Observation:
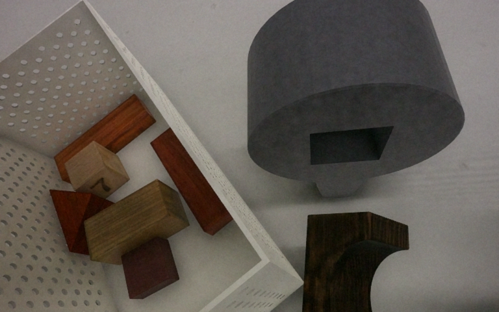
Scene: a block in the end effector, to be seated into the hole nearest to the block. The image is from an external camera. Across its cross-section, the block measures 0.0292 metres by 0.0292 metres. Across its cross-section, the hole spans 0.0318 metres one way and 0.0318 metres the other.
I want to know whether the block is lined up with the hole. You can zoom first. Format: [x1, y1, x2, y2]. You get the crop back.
[220, 62, 470, 312]
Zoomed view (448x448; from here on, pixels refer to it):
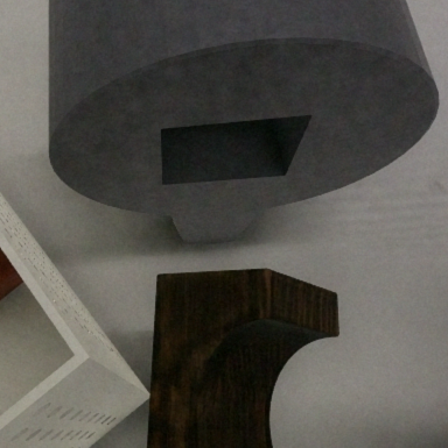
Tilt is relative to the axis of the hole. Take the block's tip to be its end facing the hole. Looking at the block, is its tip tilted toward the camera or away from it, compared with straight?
toward
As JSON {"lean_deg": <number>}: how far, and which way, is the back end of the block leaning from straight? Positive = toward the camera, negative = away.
{"lean_deg": -3}
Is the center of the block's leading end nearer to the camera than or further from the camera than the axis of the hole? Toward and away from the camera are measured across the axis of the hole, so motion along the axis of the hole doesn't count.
further
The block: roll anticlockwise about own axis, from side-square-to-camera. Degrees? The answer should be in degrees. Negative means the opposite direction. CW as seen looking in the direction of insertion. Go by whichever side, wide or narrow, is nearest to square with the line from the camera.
33
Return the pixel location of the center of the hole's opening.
(228,154)
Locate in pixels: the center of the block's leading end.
(245,282)
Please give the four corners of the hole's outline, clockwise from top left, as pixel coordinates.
(160,128), (312,114), (285,175), (162,185)
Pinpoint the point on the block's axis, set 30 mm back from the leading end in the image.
(244,421)
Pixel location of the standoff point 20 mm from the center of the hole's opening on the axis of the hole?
(240,232)
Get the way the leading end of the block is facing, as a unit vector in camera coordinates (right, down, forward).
[0.12, -0.94, 0.33]
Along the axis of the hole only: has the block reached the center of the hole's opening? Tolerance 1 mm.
no
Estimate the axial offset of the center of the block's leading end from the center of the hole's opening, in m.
0.029 m
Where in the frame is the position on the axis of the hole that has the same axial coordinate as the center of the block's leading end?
(246,273)
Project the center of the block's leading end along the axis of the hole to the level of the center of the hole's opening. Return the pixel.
(228,169)
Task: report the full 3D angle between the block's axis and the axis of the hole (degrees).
9°
